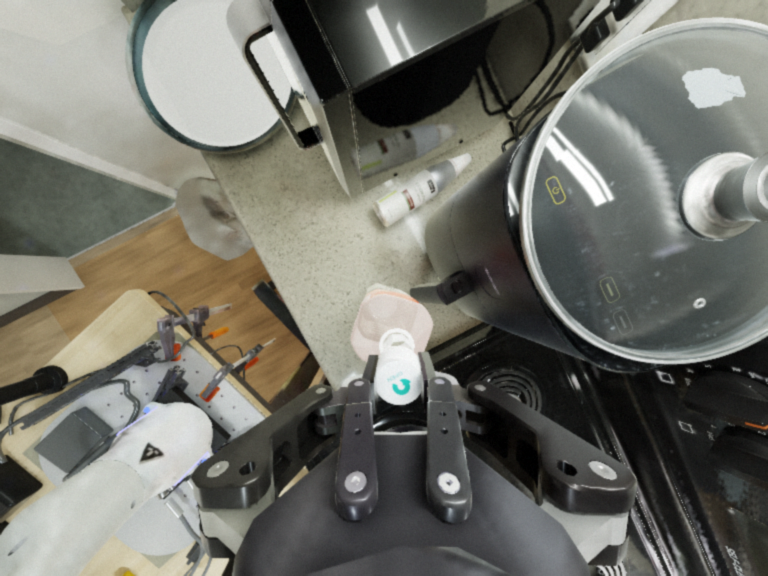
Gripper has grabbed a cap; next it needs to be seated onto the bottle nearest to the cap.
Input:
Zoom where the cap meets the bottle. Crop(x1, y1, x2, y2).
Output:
crop(340, 320, 440, 420)
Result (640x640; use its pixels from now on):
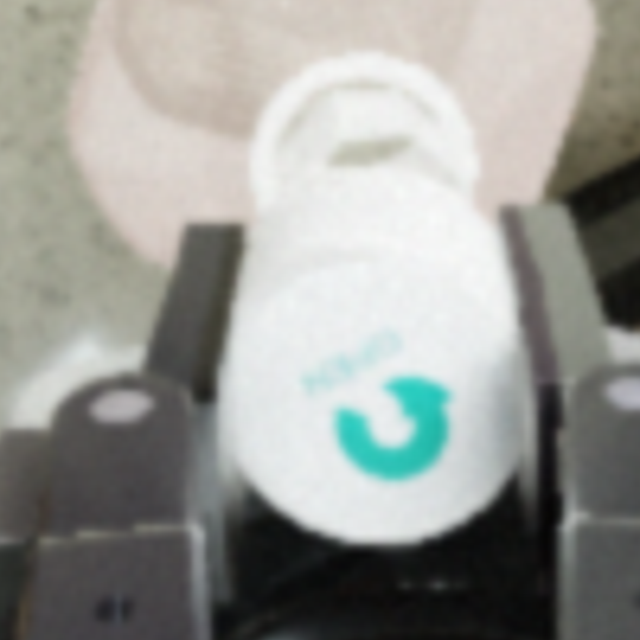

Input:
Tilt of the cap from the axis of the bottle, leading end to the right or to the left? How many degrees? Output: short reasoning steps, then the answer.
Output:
Leading end at [374, 304]
20 mm back along its center line: [377, 384]
If it were straight, that would be at [396, 391]
The difference has a component of 16.6 px to the left
At about 10.44 px/mm, that's 16.6 / 10.44 = 1.6 mm
Its rear end leans asin(1.6 / 20) = 5° that way, so its leading end points to the right
Final answer: right, 5°

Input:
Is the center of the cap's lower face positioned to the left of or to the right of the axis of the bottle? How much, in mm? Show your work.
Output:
Leading end at [374, 304], bottle at [381, 215]
Gap along the axis ≈ 29.0 mm
Pushed straight on, it lands at [350, 211]
Its miss has a component of 29.0 px to the left
Scale that way ≈ 7.72 px/mm
Offset = 29.0 / 7.72 = 3.8 mm
Final answer: left, 3.8 mm

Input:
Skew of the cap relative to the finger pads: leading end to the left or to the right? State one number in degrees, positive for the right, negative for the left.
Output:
0

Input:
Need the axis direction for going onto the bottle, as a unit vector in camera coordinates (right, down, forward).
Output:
[-0.04, -0.07, 1.00]

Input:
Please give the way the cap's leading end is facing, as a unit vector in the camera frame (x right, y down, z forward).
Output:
[0.05, -0.04, 1.00]
